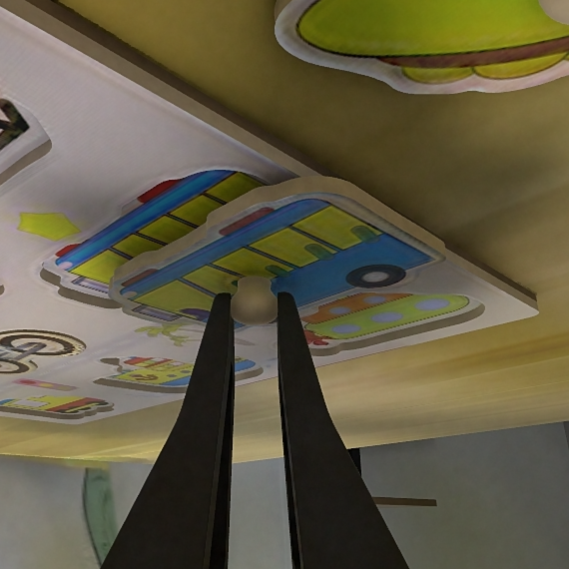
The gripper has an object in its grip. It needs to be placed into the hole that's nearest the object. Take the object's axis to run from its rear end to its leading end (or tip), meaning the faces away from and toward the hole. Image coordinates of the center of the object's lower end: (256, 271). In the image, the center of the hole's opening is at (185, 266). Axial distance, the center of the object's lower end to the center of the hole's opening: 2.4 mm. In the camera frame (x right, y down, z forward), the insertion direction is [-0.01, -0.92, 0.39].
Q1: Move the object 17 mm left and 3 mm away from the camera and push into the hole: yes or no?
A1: Yes. It's already straight, so go ahead.
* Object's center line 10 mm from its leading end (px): (256, 310)
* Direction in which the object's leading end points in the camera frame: [0.00, -0.92, 0.39]
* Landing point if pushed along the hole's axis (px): (256, 262)
